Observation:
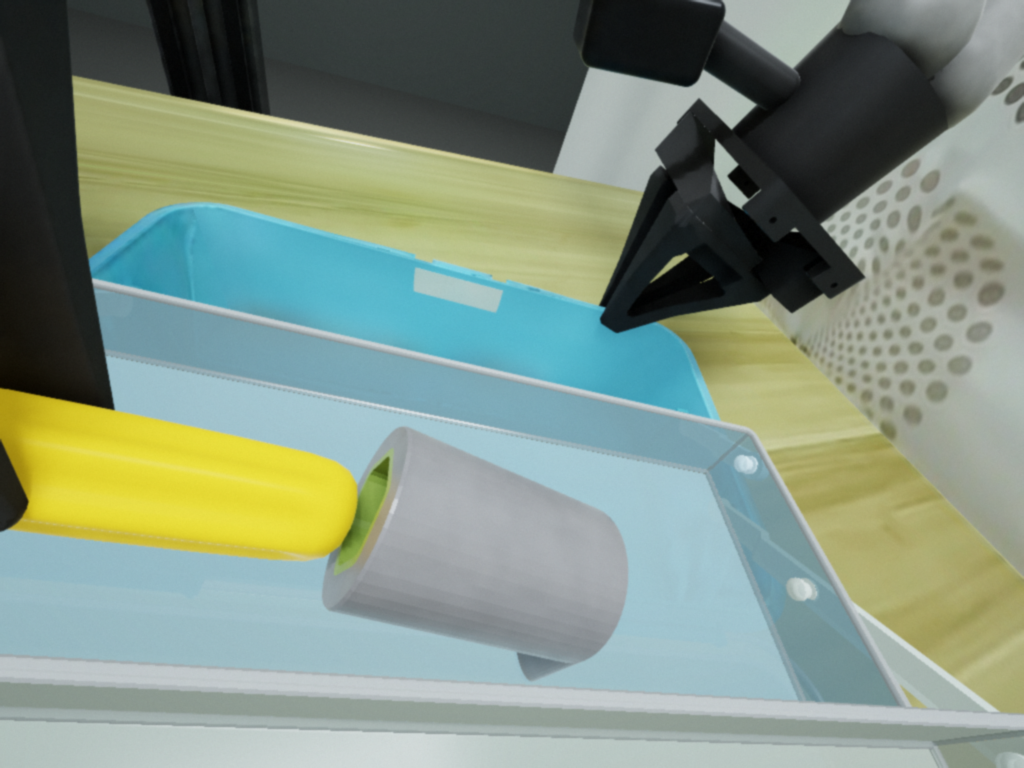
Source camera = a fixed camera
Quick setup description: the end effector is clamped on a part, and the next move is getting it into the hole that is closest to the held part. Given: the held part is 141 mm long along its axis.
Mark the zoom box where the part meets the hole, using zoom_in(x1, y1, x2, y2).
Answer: zoom_in(0, 120, 570, 690)
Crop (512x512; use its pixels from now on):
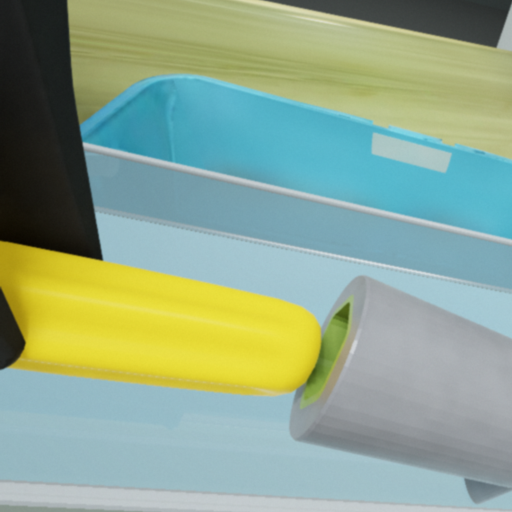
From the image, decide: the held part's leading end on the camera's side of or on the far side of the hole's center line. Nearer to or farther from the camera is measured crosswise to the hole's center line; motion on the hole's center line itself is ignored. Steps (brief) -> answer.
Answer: Leading end at [316, 354], hole at [327, 349]
Gap along the axis ≈ 0.8 mm
Pushed straight in, it lands at [319, 355]
Its miss has a component of 4.6 px away from the camera
Scale that way ≈ 1.08 px/mm
Offset = 4.6 / 1.08 = 4.3 mm
Answer: far side
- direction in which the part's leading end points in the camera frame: [0.85, 0.30, 0.43]
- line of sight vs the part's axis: 80°
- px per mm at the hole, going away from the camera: 1.1
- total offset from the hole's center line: 4.6 mm
